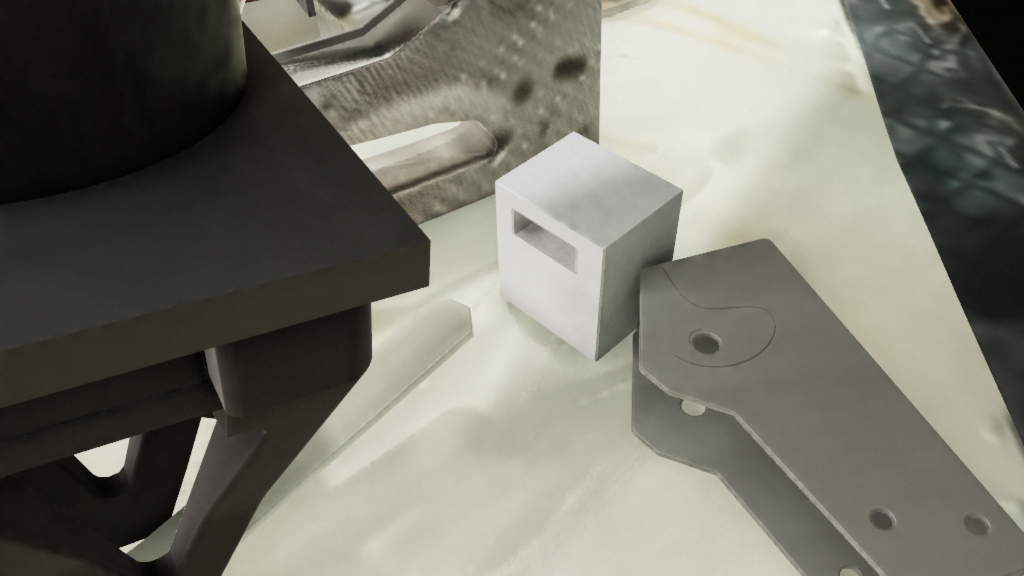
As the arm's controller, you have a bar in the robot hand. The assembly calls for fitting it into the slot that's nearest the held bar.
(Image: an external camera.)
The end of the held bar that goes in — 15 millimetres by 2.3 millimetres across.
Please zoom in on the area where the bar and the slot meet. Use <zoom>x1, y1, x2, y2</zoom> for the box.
<zoom>270, 90, 710, 530</zoom>
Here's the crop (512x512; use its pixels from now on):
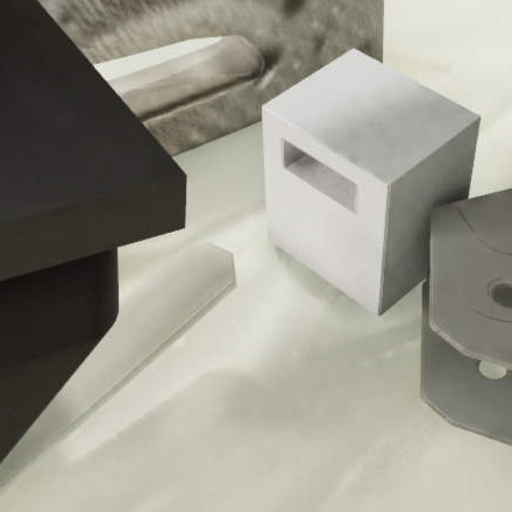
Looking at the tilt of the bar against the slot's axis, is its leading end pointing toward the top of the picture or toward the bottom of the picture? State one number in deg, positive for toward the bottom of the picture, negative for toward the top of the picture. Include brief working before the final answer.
Leading end at (226, 251)
30 mm back along its center line: (111, 349)
If it were straight, that would be at (106, 336)
The difference has a component of 13.2 px toward the bottom of the picture
At about 5.39 px/mm, that's 13.2 / 5.39 = 2.4 mm
Its tail end leans asin(2.4 / 30) = 5° that way, so its leading end points toward the top of the picture
So: -5
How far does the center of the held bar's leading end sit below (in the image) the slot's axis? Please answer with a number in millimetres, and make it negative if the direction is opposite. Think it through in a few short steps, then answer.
Leading end at (226, 251), slot at (318, 175)
Gap along the axis ≈ 26.4 mm
Pushed straight in, it lands at (318, 185)
Its miss has a component of 8.2 px toward the bottom of the picture
Scale that way ≈ 4.75 px/mm
Offset = 8.2 / 4.75 = 1.7 mm
So: 1.7
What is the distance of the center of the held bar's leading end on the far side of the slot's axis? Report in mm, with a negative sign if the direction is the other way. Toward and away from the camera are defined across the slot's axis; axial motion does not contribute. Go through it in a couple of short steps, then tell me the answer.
Leading end at (226, 251), slot at (318, 175)
Gap along the axis ≈ 26.4 mm
Pushed straight in, it lands at (318, 185)
Its miss has a component of 6.6 px further from the camera
Scale that way ≈ 2.57 px/mm
Offset = 6.6 / 2.57 = 2.6 mm
So: 2.6
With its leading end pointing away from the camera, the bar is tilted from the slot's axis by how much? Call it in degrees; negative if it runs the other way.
-7
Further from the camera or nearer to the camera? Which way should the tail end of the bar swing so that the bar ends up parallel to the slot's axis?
nearer
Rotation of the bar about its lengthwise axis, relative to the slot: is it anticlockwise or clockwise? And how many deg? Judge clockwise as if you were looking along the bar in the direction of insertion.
anticlockwise, 4°
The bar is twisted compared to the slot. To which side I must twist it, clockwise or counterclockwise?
Clockwise
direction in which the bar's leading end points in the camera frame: [0.70, -0.61, 0.38]
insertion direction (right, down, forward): [0.71, -0.51, 0.49]
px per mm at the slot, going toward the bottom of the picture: 4.8
